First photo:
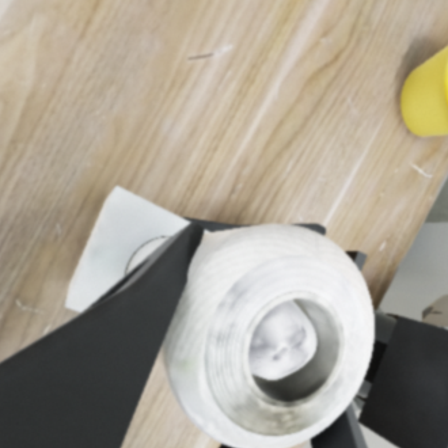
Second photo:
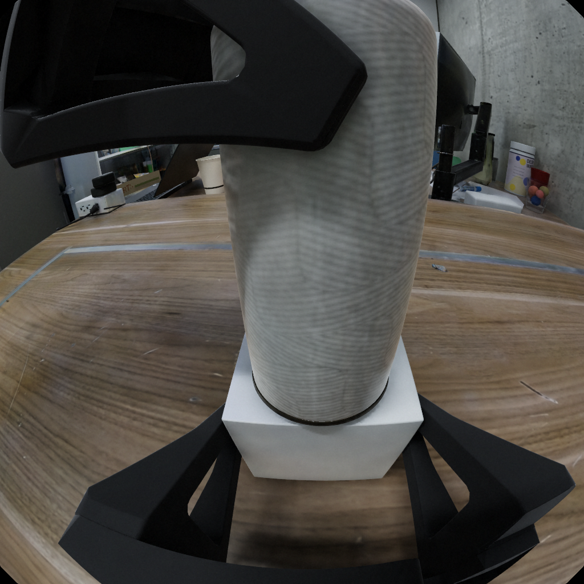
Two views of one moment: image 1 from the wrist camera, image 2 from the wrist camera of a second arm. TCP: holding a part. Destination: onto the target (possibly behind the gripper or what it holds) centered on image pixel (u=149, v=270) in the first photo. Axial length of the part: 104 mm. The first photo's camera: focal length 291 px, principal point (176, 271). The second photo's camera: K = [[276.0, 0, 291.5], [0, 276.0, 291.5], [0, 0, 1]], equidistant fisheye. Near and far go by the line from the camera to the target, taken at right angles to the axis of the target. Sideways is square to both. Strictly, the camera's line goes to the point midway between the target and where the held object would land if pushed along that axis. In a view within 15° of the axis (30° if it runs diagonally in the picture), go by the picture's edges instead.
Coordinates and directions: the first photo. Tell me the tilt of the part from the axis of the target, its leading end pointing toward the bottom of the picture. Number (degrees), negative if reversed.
+0.4
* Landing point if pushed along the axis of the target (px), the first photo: (167, 280)

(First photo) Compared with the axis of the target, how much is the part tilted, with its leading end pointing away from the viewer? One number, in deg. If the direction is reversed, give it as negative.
+3.5

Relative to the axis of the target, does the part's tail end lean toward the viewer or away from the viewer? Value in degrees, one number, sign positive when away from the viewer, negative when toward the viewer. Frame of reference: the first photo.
-3.5
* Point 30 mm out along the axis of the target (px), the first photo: (165, 279)
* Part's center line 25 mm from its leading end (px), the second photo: (323, 309)
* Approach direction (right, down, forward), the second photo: [0.05, 0.82, 0.58]
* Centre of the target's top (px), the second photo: (323, 349)
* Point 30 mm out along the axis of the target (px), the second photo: (325, 284)
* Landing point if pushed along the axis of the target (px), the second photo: (320, 372)
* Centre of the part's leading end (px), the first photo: (169, 281)

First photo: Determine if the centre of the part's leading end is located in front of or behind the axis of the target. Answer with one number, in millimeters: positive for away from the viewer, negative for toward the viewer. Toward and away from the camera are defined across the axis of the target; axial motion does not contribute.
+11

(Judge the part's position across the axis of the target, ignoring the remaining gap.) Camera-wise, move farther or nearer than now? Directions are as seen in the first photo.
Nearer
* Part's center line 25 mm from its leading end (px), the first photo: (182, 288)
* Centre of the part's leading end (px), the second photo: (320, 367)
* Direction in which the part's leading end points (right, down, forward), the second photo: [0.03, 0.85, 0.53]

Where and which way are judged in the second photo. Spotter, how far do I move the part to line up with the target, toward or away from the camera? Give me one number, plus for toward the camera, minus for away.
-11 mm

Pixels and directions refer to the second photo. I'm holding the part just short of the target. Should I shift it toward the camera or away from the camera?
I should shift it away from the camera.

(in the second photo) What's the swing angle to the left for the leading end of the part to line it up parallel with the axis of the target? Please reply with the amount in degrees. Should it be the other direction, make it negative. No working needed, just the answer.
-0.7

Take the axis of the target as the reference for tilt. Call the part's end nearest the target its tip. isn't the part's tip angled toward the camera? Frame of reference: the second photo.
yes

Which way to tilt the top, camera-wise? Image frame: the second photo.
Toward the camera.
